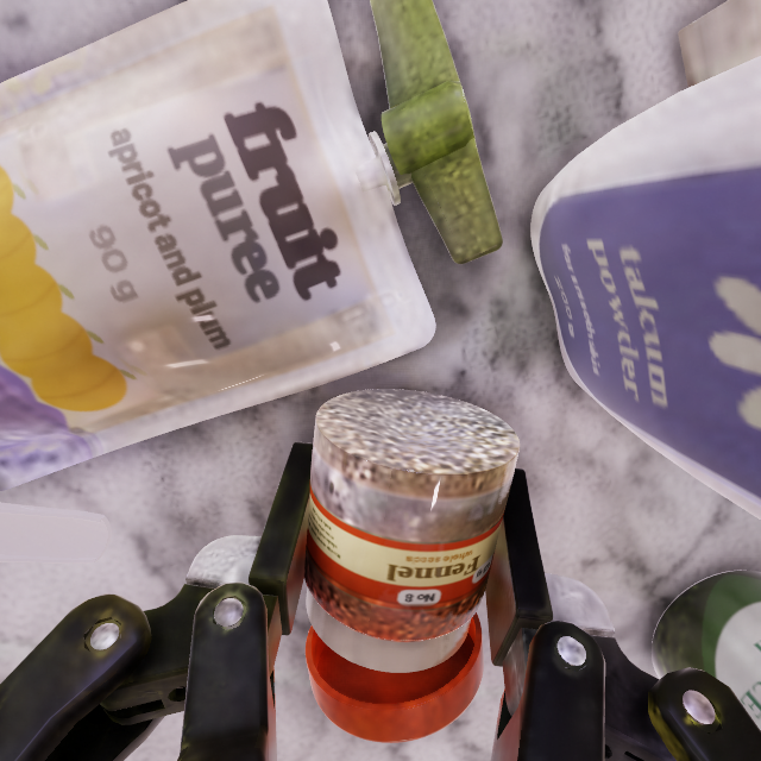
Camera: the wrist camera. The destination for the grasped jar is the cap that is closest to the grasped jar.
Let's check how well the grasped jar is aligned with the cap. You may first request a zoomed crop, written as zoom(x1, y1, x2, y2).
zoom(110, 351, 520, 761)
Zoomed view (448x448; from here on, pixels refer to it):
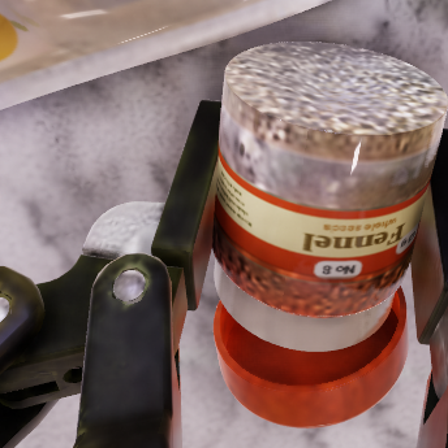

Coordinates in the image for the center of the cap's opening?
[308, 305]

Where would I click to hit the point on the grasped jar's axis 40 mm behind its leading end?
[329, 115]

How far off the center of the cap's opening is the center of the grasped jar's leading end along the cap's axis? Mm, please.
8.3 mm

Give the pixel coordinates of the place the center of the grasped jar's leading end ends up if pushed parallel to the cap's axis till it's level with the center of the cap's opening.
[308, 303]

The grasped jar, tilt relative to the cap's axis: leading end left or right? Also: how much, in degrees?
left, 14°

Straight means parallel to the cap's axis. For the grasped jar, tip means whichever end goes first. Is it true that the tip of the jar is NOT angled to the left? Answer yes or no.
no

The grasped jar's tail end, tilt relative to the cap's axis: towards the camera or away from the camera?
towards

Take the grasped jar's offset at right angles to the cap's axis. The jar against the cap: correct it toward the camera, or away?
toward the camera

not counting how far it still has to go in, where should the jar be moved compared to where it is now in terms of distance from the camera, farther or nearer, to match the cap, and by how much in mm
nearer, 0.7 mm

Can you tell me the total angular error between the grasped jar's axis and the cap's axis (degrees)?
14°
